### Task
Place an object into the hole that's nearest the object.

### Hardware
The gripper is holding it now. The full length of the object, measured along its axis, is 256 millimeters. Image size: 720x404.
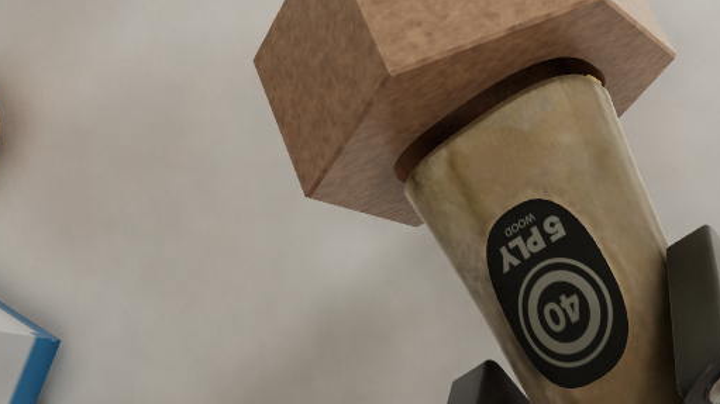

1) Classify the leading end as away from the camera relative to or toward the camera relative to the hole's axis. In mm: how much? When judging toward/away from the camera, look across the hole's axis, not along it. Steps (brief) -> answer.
Leading end at (502, 134), hole at (498, 126)
Gap along the axis ≈ 3.0 mm
Pushed straight in, it lands at (494, 118)
Its miss has a component of 8.3 px toward the camera
Scale that way ≈ 2.68 px/mm
Offset = 8.3 / 2.68 = 3.1 mm
Answer: Toward, 3.1 mm

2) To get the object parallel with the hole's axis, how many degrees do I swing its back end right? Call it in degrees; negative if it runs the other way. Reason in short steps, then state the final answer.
Leading end at (502, 134)
30 mm back along its center line: (587, 310)
If it were straight, that would be at (586, 309)
The difference has a component of 0.1 px right
At about 7.06 px/mm, that's 0.1 / 7.06 = 0.0 mm
Its back end leans asin(0.0 / 30) = 0° that way
Answer: 0

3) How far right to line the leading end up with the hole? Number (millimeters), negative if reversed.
0.0
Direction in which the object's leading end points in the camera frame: [-0.40, -0.82, 0.41]
